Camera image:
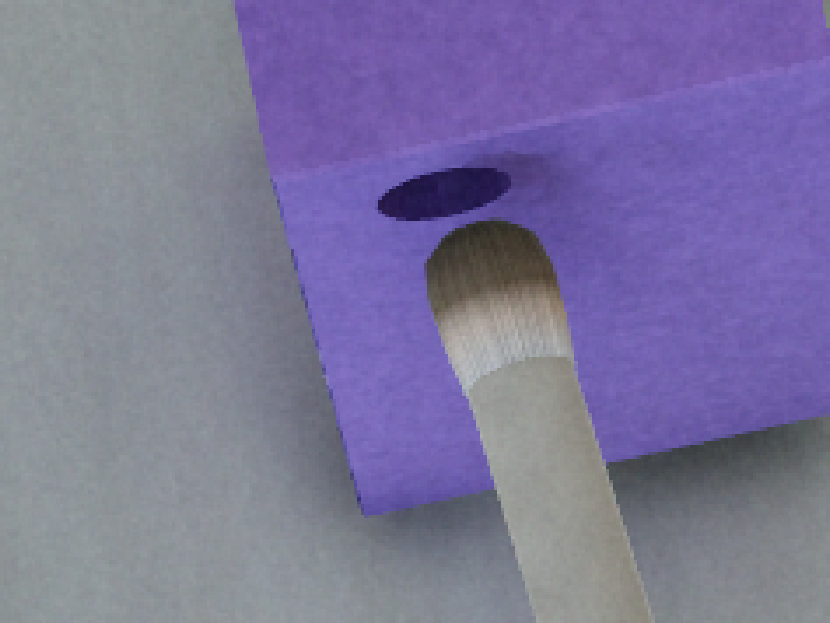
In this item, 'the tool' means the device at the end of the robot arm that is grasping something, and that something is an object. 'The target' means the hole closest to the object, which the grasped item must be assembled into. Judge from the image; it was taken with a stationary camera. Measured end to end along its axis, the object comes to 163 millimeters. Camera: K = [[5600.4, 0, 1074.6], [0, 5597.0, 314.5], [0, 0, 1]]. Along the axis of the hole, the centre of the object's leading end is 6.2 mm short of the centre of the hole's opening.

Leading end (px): (474, 228)
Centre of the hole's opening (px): (444, 193)
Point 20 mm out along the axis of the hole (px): (495, 420)
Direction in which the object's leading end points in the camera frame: [-0.31, -0.90, 0.29]
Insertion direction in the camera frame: [-0.24, -0.90, 0.36]
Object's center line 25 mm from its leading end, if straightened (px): (539, 518)
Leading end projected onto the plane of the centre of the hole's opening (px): (458, 157)

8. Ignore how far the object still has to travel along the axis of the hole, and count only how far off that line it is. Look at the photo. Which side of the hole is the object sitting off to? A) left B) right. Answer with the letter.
B

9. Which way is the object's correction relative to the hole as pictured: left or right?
Left

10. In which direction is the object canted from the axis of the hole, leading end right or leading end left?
Left

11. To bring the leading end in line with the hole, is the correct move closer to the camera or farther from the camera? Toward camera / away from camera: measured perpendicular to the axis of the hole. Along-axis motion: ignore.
Farther

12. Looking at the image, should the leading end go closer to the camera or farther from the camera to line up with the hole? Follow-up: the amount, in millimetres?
Farther, 6 mm
